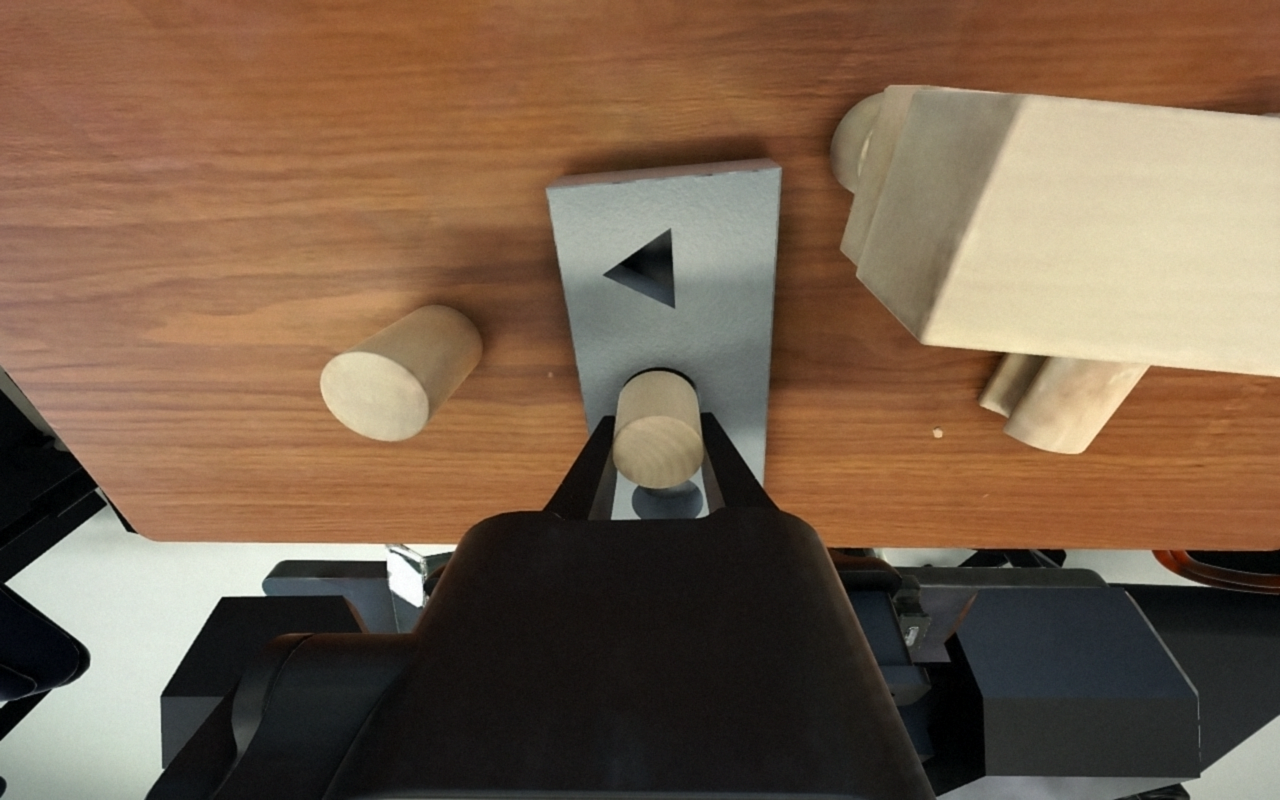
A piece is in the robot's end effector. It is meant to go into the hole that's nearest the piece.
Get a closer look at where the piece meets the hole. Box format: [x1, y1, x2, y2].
[570, 310, 730, 470]
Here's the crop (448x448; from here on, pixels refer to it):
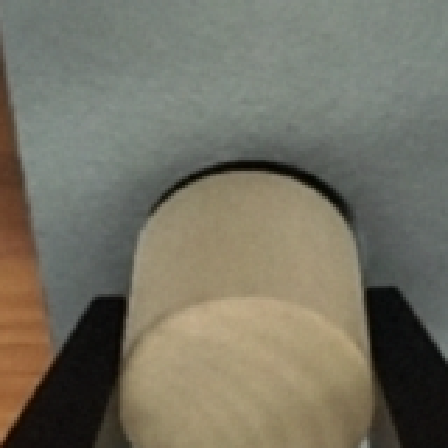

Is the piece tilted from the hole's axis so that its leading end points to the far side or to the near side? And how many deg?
far side, 1°

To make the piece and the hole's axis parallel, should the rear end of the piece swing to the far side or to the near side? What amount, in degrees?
far side, 1°

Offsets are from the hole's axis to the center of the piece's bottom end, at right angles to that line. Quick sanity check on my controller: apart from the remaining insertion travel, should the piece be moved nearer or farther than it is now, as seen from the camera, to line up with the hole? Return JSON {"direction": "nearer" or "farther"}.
{"direction": "farther"}

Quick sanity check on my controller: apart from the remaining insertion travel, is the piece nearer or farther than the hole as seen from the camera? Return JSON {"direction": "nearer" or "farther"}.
{"direction": "nearer"}

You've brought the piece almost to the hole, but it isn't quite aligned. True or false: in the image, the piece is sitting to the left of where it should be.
True

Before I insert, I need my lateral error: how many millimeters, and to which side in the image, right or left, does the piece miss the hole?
1 mm, left

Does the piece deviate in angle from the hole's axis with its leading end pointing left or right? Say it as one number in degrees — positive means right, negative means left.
-1

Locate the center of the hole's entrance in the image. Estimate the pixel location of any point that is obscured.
(250, 260)

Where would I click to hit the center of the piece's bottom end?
(246, 266)

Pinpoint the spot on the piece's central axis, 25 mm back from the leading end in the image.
(246, 382)

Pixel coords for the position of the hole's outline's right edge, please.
(366, 263)

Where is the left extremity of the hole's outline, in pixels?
(136, 258)

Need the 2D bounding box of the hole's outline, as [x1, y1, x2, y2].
[136, 160, 365, 352]

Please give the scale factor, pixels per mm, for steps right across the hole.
7.5

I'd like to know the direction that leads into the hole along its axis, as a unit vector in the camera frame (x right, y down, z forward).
[0.04, -0.54, 0.84]

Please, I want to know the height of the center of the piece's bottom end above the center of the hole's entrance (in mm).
5 mm

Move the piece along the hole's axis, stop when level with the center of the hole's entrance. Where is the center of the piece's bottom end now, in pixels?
(246, 244)

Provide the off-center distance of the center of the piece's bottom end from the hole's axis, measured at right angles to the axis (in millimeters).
3 mm
